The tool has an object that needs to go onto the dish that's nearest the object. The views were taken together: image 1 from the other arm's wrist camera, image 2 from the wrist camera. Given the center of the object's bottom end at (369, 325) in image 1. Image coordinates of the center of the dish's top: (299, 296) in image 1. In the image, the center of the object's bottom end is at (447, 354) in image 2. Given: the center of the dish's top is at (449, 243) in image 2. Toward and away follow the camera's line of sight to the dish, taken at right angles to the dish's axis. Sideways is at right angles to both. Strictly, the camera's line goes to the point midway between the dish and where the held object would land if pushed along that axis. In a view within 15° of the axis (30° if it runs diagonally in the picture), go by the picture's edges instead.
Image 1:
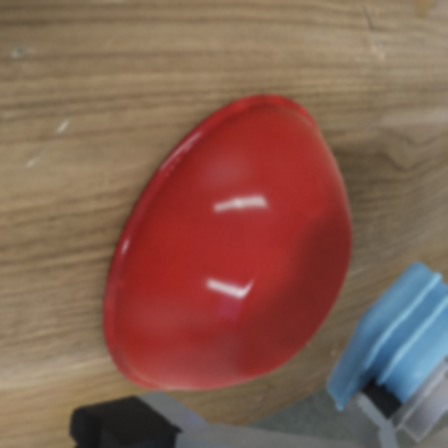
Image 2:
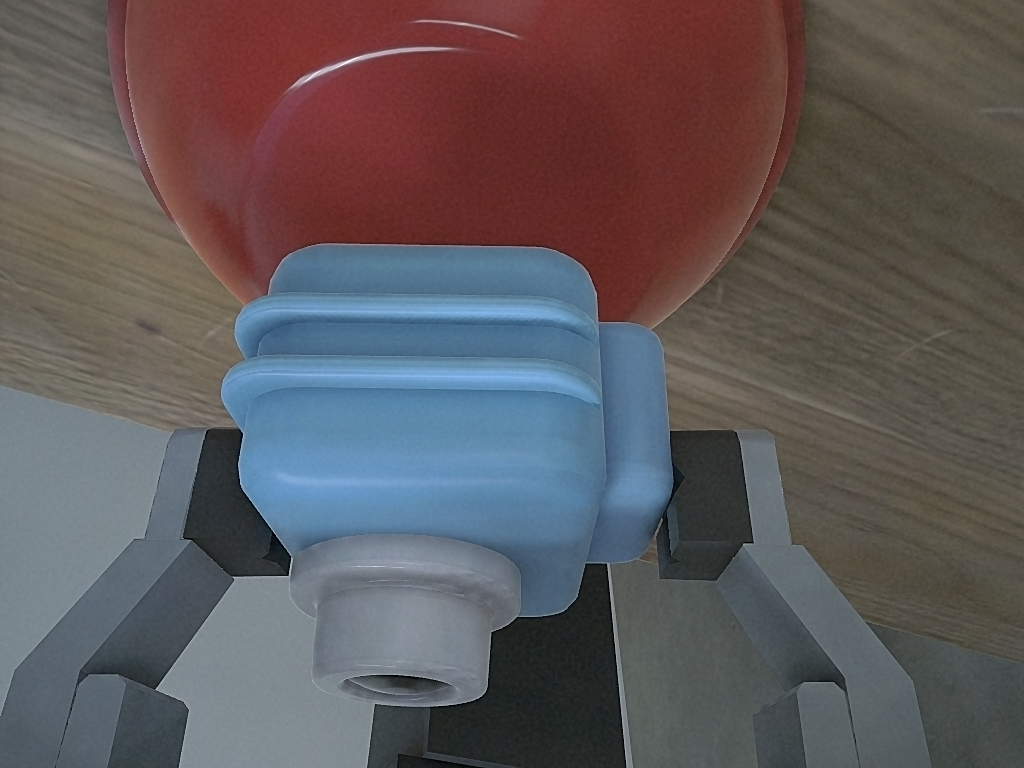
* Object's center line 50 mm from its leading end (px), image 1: (446, 404)
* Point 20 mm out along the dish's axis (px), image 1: (329, 316)
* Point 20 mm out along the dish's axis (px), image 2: (444, 305)
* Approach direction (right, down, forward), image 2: [0.00, -0.71, 0.71]
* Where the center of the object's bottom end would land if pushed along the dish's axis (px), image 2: (458, 211)
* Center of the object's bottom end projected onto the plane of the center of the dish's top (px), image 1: (302, 281)
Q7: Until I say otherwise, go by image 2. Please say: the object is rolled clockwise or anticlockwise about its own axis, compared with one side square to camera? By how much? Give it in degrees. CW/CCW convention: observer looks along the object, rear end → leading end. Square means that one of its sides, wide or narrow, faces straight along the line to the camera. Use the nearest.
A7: Anticlockwise, 6°
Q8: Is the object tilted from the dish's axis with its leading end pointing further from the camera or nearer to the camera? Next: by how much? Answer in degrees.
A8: Nearer, 15°
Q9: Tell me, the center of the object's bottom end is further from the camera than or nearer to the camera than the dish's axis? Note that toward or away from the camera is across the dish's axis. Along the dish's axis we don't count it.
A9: Nearer
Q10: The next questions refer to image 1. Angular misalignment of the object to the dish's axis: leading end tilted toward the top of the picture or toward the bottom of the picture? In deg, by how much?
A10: Up, 9°
